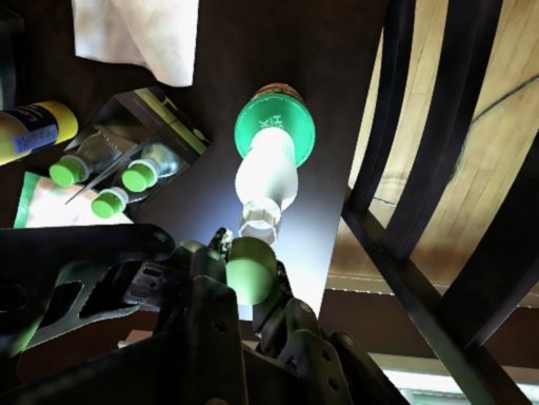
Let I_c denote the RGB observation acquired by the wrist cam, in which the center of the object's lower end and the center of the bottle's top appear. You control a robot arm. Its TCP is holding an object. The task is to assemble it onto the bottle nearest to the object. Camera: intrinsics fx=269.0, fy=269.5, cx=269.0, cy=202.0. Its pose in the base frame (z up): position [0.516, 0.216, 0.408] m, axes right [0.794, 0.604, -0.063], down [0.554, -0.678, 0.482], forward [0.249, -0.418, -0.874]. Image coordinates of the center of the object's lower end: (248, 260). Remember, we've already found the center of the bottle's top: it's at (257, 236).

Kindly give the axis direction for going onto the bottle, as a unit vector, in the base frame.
[0.00, 0.00, -1.00]

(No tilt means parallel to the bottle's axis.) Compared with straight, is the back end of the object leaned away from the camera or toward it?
Toward the camera

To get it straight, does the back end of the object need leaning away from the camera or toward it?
Away from the camera

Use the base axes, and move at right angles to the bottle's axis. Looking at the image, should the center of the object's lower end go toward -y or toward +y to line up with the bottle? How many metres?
+y, 0.0012 m

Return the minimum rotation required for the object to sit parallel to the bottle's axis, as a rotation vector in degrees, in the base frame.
[4, 2, 0]

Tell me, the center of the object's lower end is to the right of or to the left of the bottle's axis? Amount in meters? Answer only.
Left, 0.0025 m

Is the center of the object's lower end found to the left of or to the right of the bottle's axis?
Left

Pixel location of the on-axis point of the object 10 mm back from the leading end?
(245, 273)

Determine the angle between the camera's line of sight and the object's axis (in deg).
37°

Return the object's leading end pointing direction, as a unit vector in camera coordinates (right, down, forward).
[0.05, -0.42, 0.91]

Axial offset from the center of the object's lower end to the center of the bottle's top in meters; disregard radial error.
0.0205 m

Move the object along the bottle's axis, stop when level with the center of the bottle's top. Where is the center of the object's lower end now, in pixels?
(253, 235)
